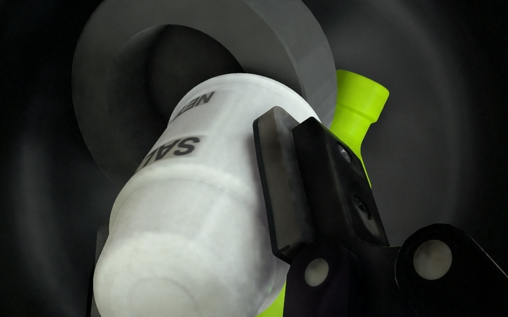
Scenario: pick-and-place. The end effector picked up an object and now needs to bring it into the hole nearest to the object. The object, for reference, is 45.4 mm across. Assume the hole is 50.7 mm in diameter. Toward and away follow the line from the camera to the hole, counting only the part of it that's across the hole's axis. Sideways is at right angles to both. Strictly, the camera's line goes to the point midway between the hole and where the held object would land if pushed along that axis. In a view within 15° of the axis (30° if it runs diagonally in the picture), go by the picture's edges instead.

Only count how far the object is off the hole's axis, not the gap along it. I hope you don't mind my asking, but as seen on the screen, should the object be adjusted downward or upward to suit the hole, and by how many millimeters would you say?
Upward, 22 mm
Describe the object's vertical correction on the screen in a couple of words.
Move it up
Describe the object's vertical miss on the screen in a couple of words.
Too far down
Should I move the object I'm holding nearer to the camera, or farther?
I should move it farther.
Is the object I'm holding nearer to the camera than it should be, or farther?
It's nearer than it should be.
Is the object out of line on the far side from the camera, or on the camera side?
On the camera side, 13 mm.
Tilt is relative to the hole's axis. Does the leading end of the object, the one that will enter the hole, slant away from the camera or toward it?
away
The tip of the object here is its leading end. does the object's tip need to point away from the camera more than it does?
no
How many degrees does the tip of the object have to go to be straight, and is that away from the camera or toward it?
6°, toward the camera
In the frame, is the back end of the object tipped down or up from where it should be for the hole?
down
